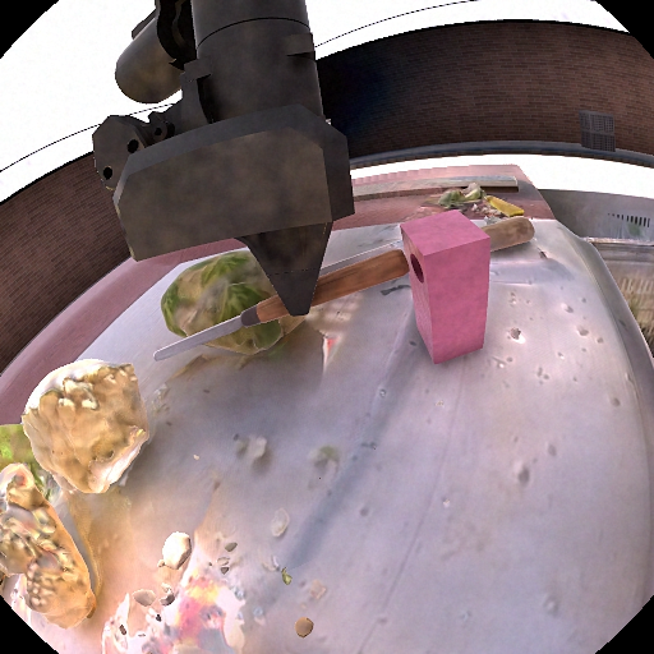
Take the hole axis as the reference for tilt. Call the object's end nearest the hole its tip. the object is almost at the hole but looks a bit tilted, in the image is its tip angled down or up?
its tip is angled up.

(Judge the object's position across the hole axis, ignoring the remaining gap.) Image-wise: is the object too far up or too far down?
Too far up

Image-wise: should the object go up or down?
Down

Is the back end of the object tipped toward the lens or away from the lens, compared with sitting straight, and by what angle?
Away from the lens, 2.0°

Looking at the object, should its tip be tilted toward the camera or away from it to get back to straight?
away

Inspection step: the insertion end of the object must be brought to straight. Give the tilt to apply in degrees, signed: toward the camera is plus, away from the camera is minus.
-2.0°
